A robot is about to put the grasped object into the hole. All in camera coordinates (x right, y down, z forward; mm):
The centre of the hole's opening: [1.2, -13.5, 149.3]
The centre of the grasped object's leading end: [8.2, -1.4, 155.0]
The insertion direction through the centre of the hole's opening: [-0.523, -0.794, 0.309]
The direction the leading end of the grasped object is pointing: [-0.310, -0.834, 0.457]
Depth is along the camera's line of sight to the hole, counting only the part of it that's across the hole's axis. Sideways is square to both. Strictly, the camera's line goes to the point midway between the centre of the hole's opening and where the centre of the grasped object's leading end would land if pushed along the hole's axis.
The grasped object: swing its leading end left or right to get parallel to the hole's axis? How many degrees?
Left, 11°

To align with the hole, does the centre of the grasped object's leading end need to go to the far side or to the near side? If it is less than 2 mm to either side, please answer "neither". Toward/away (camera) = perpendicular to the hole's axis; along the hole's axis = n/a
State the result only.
Near side

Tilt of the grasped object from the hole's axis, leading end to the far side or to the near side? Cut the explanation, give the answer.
Far side
